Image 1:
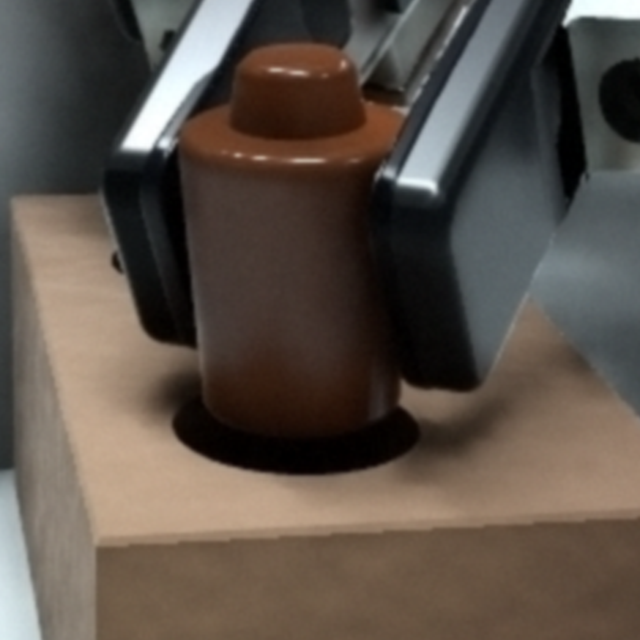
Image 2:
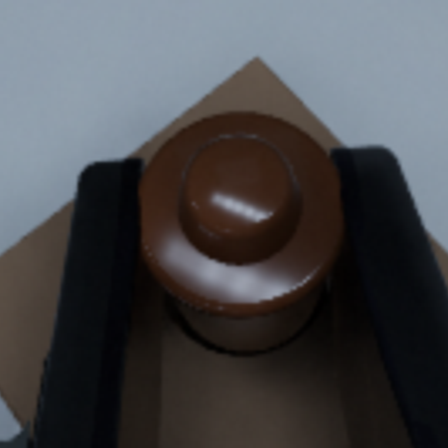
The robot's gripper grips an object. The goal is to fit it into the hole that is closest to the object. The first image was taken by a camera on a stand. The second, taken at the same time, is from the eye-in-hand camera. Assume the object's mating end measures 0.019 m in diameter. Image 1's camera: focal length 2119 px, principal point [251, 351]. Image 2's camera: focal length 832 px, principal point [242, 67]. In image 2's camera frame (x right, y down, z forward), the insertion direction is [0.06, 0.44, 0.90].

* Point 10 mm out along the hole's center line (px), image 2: [238, 242]
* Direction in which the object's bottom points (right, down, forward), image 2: [0.03, 0.49, 0.87]
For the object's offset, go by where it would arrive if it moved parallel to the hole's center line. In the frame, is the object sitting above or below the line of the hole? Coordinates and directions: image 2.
Below
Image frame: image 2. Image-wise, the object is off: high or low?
Low
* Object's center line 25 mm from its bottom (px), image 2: [239, 201]
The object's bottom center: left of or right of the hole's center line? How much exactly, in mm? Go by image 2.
Right, 0.5 mm
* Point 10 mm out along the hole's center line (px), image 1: [299, 314]
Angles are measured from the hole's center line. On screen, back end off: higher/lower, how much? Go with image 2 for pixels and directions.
Higher, 3°
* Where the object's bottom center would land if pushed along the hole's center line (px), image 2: [248, 279]
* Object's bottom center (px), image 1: [302, 398]
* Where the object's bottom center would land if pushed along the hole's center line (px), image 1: [301, 417]
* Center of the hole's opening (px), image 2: [243, 263]
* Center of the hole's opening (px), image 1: [296, 425]
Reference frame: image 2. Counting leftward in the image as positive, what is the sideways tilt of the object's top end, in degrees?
-2°
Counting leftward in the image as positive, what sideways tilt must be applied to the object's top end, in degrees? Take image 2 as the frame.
2°
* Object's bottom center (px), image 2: [247, 276]
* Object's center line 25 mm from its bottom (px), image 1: [297, 115]
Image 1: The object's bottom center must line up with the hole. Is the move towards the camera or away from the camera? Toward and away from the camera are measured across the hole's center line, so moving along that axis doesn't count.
Towards
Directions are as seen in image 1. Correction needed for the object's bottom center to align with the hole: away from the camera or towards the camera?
Towards
